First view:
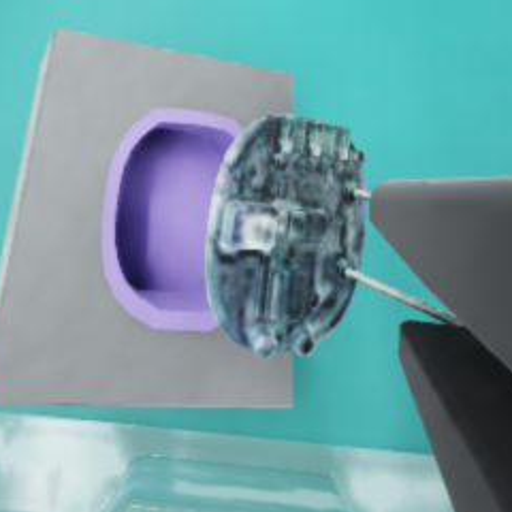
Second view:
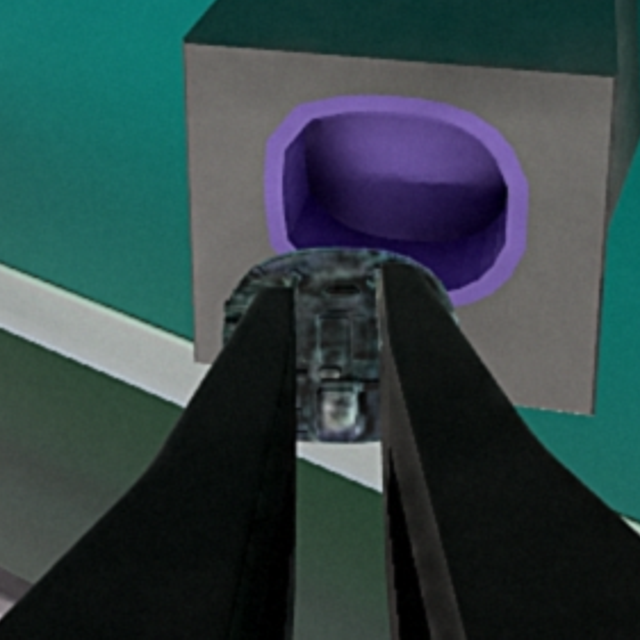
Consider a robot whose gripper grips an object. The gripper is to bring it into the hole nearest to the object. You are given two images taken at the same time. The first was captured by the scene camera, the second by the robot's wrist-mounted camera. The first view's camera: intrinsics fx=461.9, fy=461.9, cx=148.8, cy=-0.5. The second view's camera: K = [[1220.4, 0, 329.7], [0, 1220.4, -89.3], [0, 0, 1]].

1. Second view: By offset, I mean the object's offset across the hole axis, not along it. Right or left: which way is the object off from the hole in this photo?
It's off to the left.

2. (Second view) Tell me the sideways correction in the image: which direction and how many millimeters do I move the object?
Right, 0.9 mm

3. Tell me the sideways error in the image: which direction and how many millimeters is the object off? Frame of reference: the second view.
Left, 0.9 mm

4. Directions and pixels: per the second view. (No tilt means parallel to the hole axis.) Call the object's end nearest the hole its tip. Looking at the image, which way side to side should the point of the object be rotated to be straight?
Right

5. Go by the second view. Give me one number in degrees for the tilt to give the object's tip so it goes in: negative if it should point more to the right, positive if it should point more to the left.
-9°

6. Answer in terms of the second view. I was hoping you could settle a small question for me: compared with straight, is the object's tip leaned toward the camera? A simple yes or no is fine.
No
